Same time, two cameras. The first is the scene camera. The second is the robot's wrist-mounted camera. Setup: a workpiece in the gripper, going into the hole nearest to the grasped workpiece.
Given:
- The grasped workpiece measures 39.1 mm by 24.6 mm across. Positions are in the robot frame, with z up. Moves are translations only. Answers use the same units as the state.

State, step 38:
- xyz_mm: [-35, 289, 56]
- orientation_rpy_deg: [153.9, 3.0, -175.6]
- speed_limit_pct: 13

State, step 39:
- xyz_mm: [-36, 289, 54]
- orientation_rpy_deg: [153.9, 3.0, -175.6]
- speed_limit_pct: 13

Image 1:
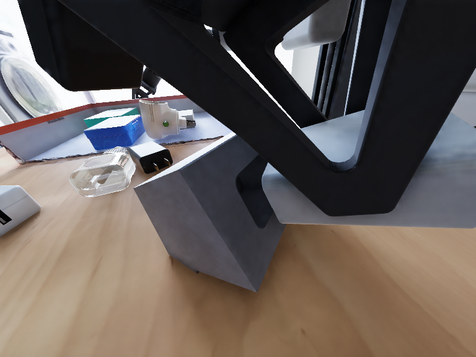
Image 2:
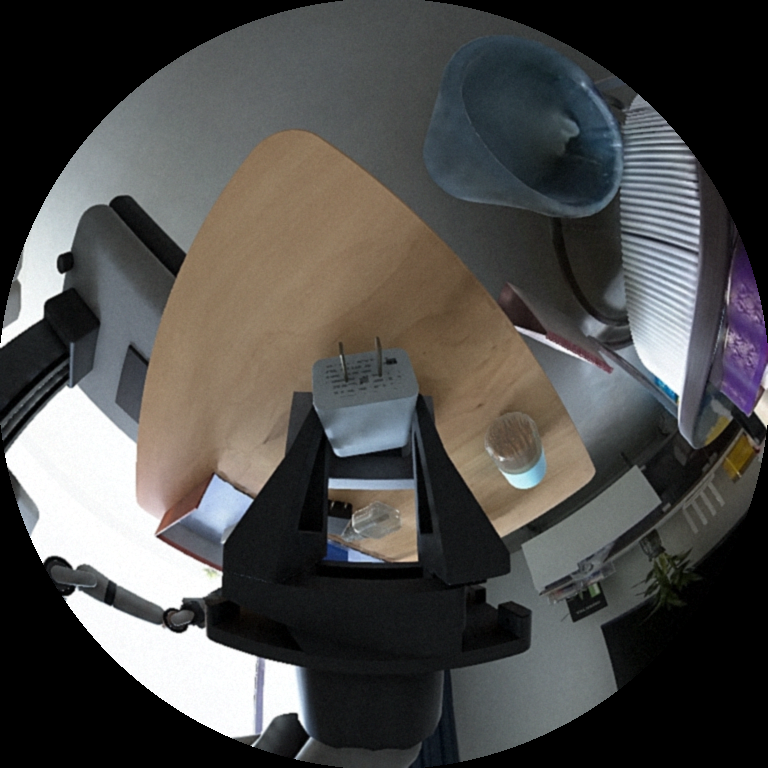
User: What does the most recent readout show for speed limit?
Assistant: 13%
